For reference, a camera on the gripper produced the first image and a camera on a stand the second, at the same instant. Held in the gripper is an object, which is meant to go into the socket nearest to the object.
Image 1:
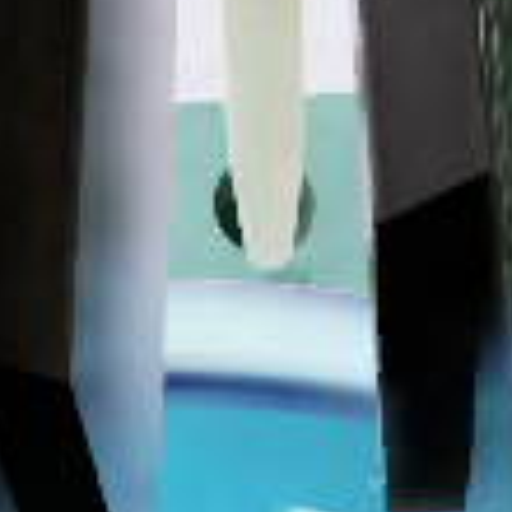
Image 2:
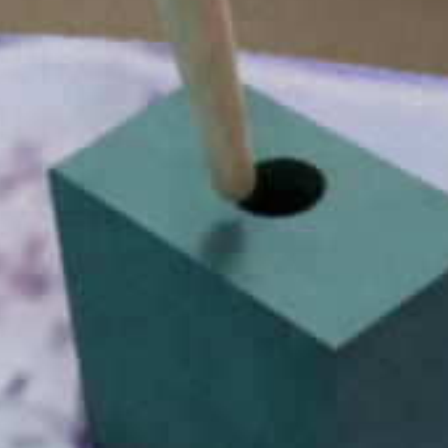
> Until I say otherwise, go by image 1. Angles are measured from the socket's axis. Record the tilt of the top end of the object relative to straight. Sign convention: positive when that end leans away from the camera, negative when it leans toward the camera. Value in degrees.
-5°

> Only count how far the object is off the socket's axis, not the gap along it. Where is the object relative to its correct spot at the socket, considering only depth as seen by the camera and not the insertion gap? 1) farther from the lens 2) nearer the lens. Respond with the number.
2

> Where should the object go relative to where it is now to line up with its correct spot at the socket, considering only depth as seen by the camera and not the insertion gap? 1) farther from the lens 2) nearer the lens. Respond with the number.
1

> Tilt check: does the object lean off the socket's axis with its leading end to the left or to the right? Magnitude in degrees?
5 degrees right

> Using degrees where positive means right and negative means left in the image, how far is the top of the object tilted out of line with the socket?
-5°

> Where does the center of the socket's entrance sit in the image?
(264, 204)

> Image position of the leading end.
(269, 250)

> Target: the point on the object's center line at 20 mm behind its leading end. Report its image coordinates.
(266, 155)

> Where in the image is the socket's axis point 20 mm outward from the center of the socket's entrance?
(289, 89)

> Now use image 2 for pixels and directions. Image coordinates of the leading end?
(236, 192)

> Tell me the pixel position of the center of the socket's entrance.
(278, 187)

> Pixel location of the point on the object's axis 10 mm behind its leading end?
(214, 97)

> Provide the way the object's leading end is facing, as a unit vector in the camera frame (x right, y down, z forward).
[0.29, 0.72, 0.63]

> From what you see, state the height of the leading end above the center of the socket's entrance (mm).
2.1

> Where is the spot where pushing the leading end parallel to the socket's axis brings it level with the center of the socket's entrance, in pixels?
(237, 210)

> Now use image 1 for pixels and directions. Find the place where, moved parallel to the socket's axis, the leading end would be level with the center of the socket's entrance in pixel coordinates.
(266, 261)

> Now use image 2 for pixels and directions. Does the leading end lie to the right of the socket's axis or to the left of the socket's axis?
left

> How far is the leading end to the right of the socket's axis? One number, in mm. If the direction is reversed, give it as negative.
-3.6
